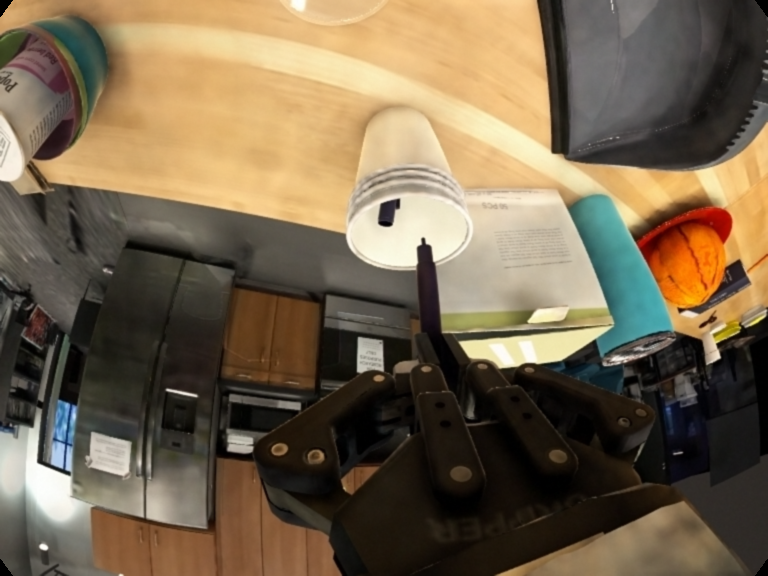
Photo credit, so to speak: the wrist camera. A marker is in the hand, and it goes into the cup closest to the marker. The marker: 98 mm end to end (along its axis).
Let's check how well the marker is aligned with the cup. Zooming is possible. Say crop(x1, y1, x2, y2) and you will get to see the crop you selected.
crop(280, 50, 550, 320)
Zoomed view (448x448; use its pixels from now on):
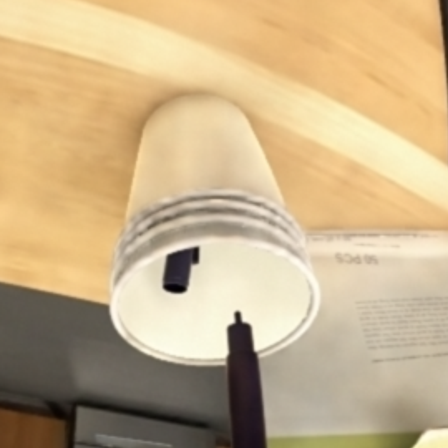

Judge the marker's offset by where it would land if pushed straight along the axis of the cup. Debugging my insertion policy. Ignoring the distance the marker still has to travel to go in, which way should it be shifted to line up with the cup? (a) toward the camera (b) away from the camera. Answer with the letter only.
b

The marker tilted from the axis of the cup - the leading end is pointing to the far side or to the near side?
near side

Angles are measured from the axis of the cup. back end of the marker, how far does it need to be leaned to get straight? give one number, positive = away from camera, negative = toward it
-4°
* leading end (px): (237, 311)
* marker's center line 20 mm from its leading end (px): (242, 359)
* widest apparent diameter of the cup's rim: 194 px
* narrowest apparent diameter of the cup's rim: 118 px
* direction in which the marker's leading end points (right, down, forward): [-0.02, -0.91, 0.41]
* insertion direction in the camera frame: [-0.03, -0.88, 0.47]
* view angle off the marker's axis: 57°
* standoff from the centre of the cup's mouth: 3.4 mm
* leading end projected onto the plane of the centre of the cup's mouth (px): (236, 303)
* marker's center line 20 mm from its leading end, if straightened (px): (242, 357)
